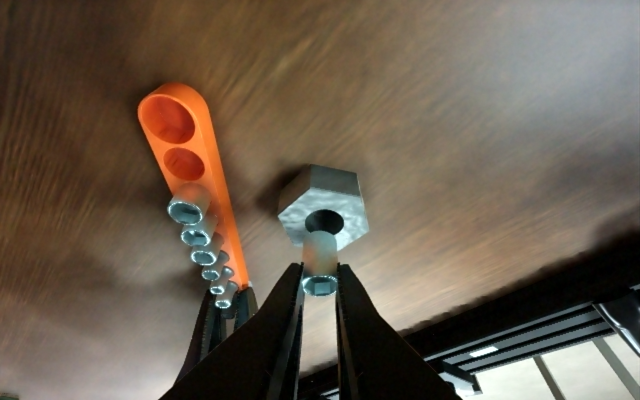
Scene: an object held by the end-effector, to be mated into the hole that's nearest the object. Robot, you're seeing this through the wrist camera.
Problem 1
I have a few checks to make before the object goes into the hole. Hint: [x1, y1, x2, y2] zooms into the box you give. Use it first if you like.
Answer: [240, 160, 380, 300]
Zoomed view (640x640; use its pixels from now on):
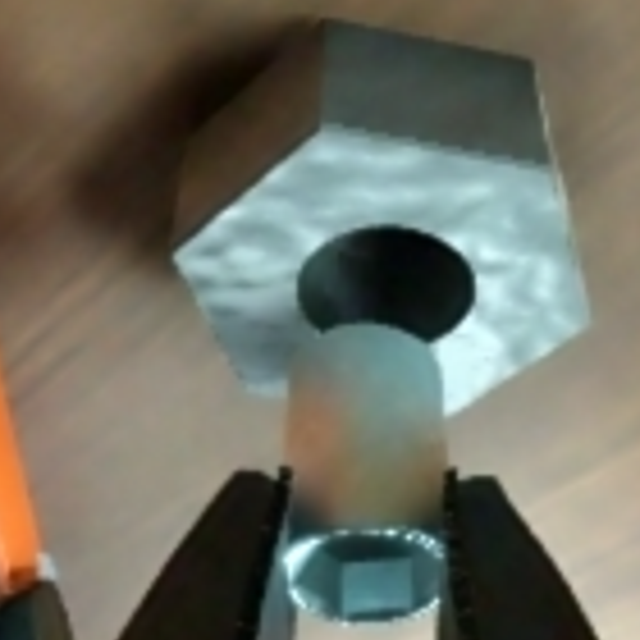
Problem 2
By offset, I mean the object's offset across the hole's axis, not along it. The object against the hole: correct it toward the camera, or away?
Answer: toward the camera
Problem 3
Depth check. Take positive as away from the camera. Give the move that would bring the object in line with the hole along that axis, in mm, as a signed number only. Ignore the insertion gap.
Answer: -5.7
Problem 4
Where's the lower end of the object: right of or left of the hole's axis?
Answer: Left
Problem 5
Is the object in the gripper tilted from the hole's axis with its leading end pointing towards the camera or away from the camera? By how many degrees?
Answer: 1° away
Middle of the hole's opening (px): [386, 291]
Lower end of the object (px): [365, 374]
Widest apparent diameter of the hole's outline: 180 px
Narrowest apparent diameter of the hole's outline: 127 px
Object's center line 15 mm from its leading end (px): [364, 513]
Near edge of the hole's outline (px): [385, 224]
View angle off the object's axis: 48°
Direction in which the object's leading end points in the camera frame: [0.00, -0.63, 0.78]
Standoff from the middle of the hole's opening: 4.7 mm
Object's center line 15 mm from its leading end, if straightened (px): [366, 516]
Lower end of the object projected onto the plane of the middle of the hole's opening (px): [364, 335]
